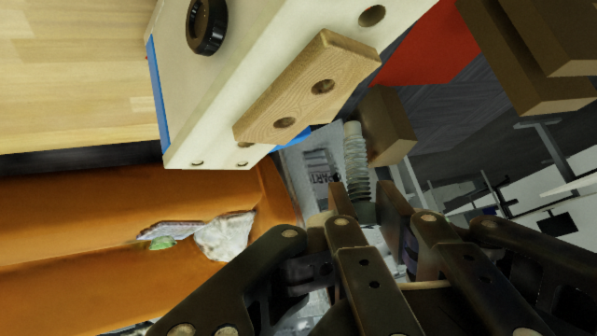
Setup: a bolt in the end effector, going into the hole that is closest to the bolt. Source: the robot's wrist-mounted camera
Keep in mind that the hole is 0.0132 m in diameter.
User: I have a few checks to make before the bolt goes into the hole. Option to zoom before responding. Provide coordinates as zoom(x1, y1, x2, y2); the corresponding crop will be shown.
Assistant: zoom(240, 10, 430, 200)
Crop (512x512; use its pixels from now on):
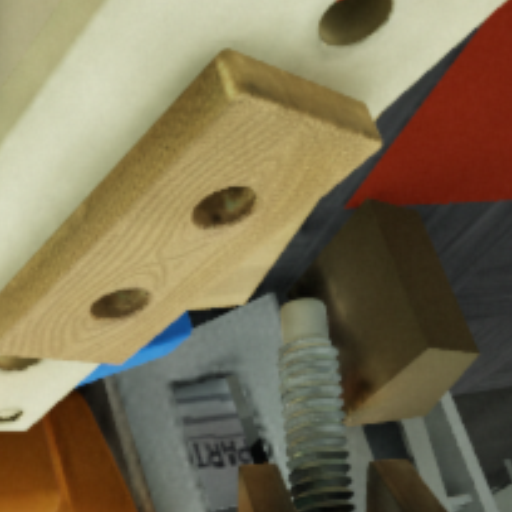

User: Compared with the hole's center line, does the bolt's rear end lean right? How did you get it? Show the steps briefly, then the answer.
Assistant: Leading end at [302, 306]
30 mm back along its center line: [317, 461]
If it were straight, that would be at [357, 452]
The difference has a component of 39.9 px left
At about 5.72 px/mm, that's 39.9 / 5.72 = 7.0 mm
Its rear end leans asin(7.0 / 30) = 13° that way, so its leading end points right
So: No

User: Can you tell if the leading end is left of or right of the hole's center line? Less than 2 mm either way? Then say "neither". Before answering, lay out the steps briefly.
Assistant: Leading end at [302, 306], hole at [225, 208]
Gap along the axis ≈ 25.2 mm
Pushed straight in, it lands at [261, 196]
Its miss has a component of 38.1 px right
Scale that way ≈ 5.15 px/mm
Offset = 38.1 / 5.15 = 7.4 mm
So: Right
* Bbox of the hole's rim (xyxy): [193, 187, 257, 228]
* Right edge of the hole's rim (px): [256, 195]
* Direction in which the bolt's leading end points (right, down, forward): [-0.05, -0.95, 0.30]
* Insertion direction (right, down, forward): [-0.27, -0.90, 0.34]
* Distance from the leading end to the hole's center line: 7.4 mm
